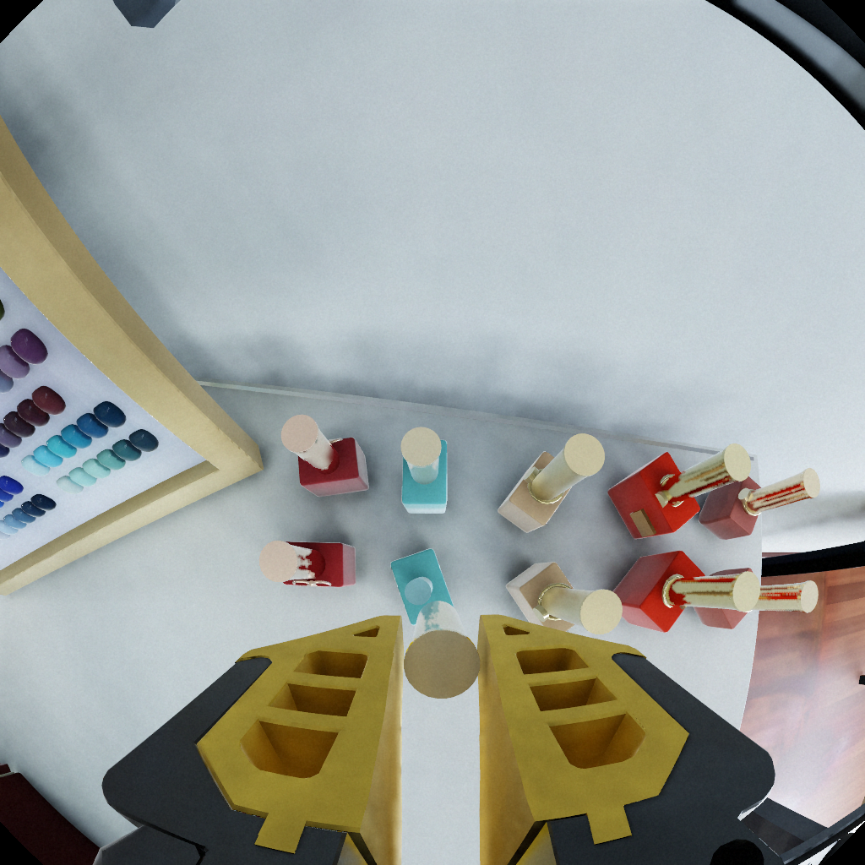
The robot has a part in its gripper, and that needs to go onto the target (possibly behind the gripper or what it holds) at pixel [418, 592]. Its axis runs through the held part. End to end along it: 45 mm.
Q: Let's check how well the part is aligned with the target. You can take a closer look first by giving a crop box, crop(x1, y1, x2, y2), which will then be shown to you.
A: crop(360, 550, 490, 680)
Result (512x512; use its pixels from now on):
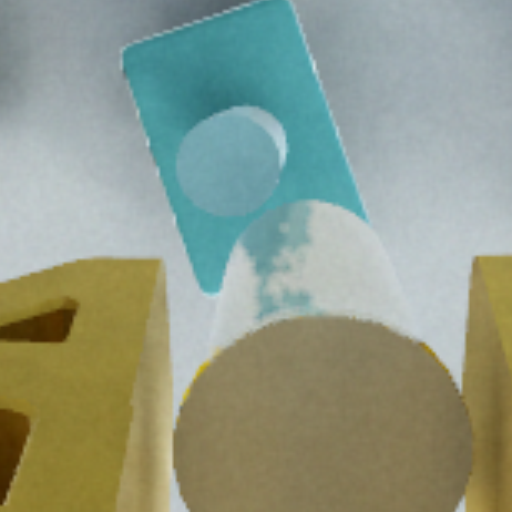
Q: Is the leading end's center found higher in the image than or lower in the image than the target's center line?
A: Lower
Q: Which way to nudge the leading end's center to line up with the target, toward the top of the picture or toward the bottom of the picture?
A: Up
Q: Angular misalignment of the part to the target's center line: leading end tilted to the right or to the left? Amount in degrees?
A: Left, 1°
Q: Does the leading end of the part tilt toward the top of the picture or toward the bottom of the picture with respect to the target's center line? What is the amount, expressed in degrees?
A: Up, 4°
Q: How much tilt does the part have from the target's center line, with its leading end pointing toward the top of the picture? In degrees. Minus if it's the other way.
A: 4
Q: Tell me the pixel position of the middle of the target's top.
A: x=228, y=165
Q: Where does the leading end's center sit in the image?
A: x=308, y=279
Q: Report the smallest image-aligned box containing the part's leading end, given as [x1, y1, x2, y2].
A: [226, 200, 390, 355]
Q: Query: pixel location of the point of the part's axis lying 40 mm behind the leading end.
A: x=321, y=427
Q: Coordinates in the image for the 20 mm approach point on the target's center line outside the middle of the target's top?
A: x=216, y=180
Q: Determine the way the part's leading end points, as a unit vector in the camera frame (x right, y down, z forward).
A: [0.00, 0.26, 0.96]
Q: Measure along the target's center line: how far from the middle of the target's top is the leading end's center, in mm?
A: Hard to tell when looking along the axis: about 10 to 25 mm. A side view would settle it.
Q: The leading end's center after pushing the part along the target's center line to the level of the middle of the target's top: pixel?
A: x=307, y=252
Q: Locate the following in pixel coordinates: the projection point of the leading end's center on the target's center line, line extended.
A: x=217, y=179
